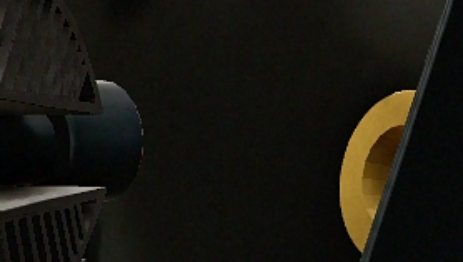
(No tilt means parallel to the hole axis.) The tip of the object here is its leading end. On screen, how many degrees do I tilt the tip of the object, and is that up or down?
10°, down

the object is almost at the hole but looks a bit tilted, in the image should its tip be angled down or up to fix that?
its tip should be angled down.

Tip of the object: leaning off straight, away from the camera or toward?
Away

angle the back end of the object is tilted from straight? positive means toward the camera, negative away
+8°

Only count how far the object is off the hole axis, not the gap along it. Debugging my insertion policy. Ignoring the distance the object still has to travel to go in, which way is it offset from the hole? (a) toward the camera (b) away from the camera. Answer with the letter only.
b

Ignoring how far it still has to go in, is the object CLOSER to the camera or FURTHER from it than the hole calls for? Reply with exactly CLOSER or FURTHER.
FURTHER
